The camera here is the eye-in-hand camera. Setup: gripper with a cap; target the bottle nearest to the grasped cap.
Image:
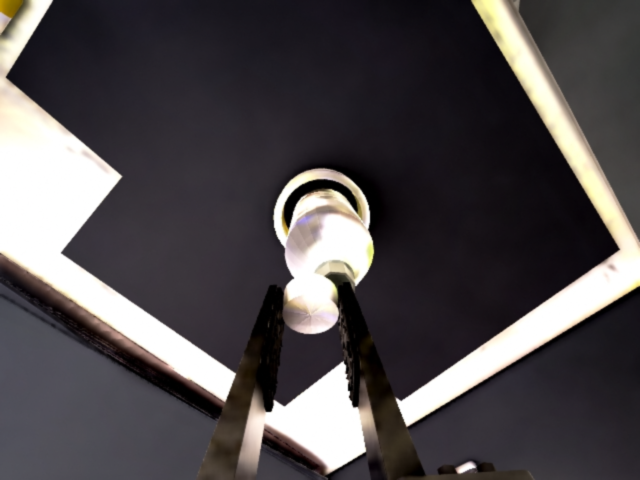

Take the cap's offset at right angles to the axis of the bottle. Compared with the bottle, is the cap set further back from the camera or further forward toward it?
Further forward
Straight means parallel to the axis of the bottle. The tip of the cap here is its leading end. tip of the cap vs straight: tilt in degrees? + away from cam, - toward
-12°
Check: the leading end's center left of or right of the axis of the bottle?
left
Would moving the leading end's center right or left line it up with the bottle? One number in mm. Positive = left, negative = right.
-14.1
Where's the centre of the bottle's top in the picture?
[335, 289]
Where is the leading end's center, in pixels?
[310, 292]
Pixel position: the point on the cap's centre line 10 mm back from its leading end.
[310, 305]
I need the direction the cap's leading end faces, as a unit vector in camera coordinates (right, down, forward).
[-0.02, -0.52, 0.85]
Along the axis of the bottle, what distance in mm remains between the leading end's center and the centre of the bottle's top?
6.0 mm
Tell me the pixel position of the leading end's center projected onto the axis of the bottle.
[336, 294]
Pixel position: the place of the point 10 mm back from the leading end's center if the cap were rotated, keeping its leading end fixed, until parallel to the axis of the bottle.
[310, 302]
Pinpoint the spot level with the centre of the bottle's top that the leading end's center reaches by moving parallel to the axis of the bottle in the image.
[310, 286]
